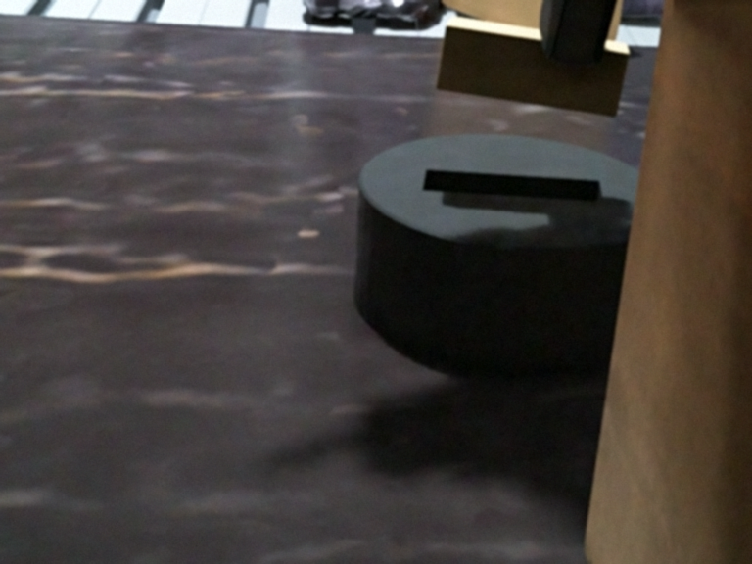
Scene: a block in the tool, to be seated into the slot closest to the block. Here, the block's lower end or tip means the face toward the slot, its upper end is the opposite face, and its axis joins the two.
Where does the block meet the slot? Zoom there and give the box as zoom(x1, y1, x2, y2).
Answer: zoom(370, 0, 700, 330)
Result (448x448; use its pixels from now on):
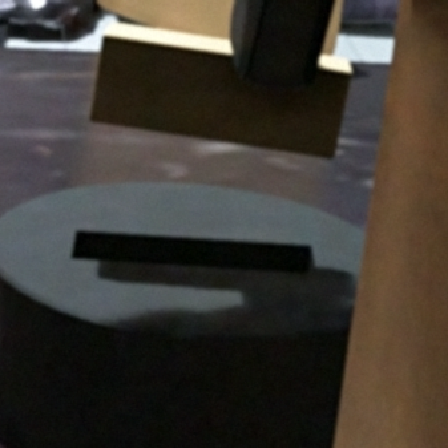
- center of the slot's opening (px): x=193, y=251
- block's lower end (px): x=212, y=133
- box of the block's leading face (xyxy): [89, 106, 337, 160]
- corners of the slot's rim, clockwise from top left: x=70, y=229, x=311, y=244, x=320, y=274, x=70, y=258
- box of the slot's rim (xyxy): [70, 229, 320, 274]
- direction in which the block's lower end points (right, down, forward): [-0.14, 0.93, 0.34]
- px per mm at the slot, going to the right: 5.7

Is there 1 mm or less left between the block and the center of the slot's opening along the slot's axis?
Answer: no
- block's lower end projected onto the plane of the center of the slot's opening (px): x=198, y=259

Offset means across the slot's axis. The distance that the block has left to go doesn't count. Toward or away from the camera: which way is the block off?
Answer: Toward the camera

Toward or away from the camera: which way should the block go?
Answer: Away from the camera

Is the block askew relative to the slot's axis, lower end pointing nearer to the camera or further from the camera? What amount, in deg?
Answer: nearer, 6.0°

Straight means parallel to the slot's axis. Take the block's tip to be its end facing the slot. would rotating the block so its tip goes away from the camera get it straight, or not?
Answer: yes

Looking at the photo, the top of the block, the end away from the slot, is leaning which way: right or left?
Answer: right

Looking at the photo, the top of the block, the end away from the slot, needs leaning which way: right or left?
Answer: left

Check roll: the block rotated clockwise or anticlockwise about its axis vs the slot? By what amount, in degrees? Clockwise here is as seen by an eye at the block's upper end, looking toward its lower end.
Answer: clockwise, 3.3°

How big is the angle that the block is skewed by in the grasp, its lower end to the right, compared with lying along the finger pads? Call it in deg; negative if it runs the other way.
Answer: -0.3
